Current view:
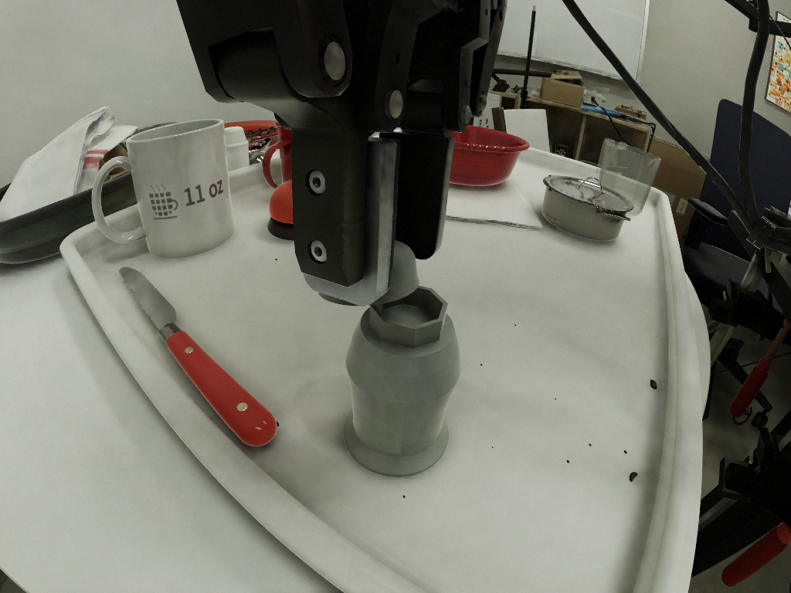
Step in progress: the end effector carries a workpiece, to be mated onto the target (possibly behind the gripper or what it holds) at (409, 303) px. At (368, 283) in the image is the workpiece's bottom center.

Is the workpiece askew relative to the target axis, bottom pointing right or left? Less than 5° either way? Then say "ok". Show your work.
Bottom at (368, 283)
10 mm back along its center line: (365, 250)
If it were straight, that would be at (369, 252)
The difference has a component of 4.2 px left
At about 3.58 px/mm, that's 4.2 / 3.58 = 1.2 mm
Its back end leans asin(1.2 / 10) = 7° that way, so its bottom points right
Answer: right
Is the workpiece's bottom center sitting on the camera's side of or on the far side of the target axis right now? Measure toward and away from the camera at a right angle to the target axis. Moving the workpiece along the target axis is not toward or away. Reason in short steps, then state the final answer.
Bottom at (368, 283), target at (409, 303)
Gap along the axis ≈ 7.3 mm
Pushed straight on, it lands at (367, 303)
Its miss has a component of 2.2 px towards the camera
Scale that way ≈ 1.93 px/mm
Offset = 2.2 / 1.93 = 1.1 mm
Answer: camera's side
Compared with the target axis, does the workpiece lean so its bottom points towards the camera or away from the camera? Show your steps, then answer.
If it were straight, the workpiece would be seen about 57° from end-on
It's seen about 68° from end-on
Its back end leans 68 - 57 = 11° away from the camera, so its bottom points towards the camera
Answer: towards
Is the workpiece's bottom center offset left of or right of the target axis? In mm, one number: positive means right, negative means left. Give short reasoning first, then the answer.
Bottom at (368, 283), target at (409, 303)
Gap along the axis ≈ 7.3 mm
Pushed straight on, it lands at (367, 303)
Its miss has a component of 41.7 px left
Scale that way ≈ 3.31 px/mm
Offset = 41.7 / 3.31 = 12.6 mm
Answer: -12.6
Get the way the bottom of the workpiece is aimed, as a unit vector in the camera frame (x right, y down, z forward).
[0.05, 0.91, 0.42]
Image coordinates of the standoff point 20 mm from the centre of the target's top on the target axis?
(415, 245)
